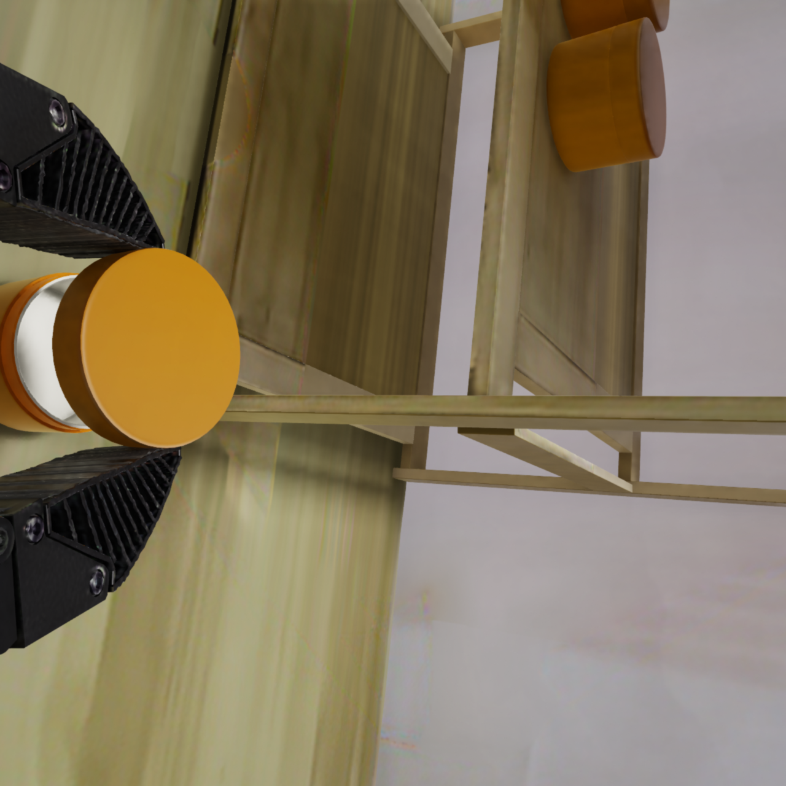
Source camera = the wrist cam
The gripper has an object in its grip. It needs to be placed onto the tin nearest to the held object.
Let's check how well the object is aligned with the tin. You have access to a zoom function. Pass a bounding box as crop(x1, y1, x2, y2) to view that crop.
crop(0, 220, 350, 570)
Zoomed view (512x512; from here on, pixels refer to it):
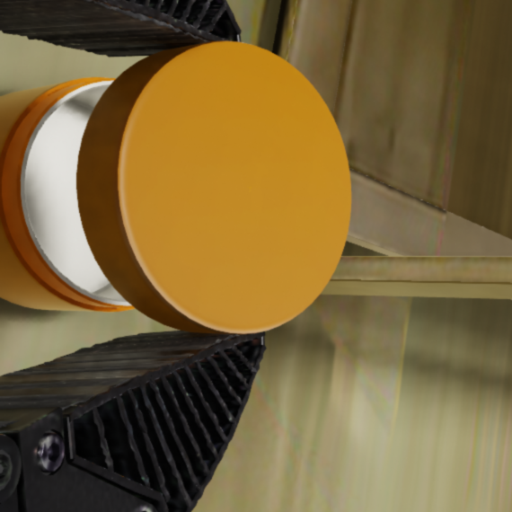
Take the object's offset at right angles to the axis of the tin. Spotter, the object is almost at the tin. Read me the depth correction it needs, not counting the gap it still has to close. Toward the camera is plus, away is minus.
-15 mm
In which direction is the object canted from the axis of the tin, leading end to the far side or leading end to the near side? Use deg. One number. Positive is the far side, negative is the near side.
0
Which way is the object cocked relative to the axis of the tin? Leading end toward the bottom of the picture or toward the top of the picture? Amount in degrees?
1 degree up
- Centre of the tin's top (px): [131, 193]
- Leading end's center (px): [208, 191]
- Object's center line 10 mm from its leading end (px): [246, 188]
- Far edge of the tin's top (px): [224, 186]
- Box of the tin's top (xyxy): [18, 79, 224, 307]
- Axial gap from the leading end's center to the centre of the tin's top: 44 mm
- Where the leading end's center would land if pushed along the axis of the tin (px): [67, 202]
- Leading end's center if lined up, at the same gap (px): [270, 182]
